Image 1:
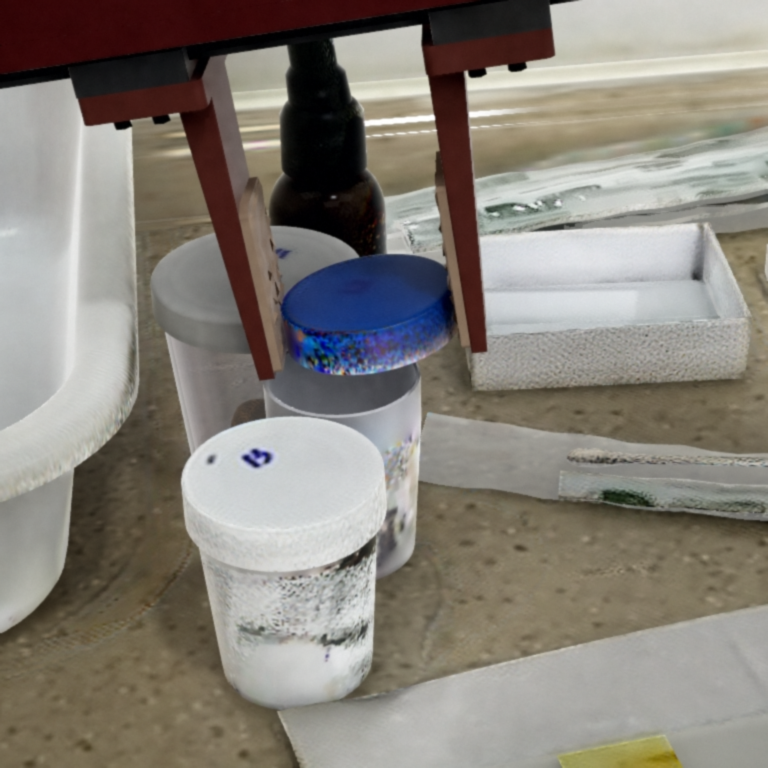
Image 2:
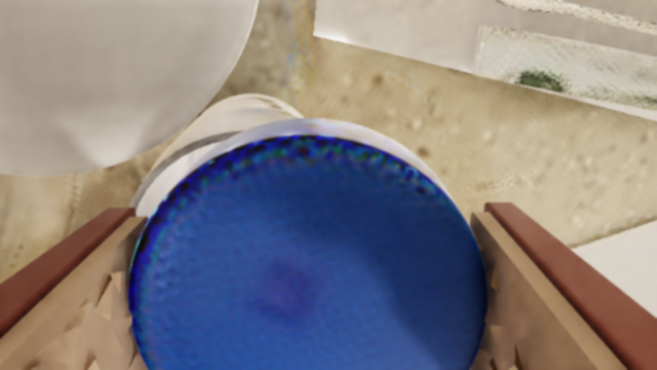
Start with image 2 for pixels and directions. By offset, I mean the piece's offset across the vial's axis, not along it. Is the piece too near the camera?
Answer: Yes

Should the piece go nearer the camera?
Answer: No

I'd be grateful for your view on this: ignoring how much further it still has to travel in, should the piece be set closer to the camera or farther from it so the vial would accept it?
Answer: farther

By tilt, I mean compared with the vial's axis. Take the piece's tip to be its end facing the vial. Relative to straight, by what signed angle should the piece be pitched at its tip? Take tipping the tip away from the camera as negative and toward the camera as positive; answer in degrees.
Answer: +2°

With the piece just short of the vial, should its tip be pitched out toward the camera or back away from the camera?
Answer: Out toward the camera

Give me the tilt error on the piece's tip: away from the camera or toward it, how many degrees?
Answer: Away from the camera, 2°

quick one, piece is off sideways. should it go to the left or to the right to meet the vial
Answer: to the left

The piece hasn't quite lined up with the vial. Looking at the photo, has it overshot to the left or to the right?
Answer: It has overshot to the right.

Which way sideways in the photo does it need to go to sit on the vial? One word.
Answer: left

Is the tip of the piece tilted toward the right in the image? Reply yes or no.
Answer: yes
